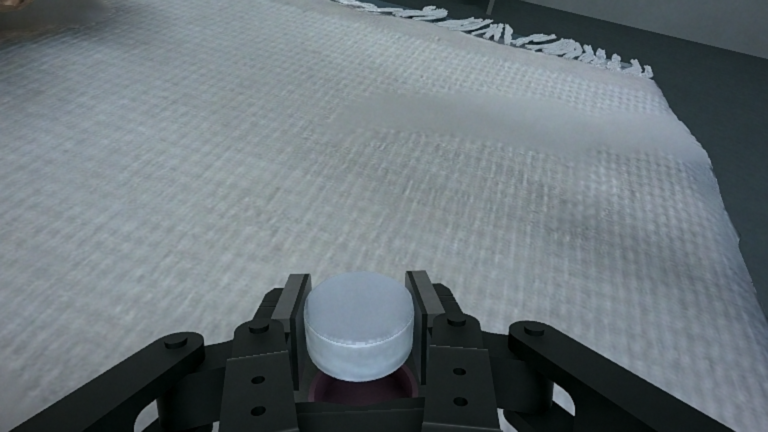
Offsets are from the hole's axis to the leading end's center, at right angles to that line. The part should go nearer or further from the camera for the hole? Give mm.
Further, 3 mm.
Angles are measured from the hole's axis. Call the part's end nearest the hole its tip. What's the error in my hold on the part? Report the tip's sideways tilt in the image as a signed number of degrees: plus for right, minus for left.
-2°
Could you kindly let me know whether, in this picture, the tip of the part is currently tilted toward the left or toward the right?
The tip is tilted toward the left.
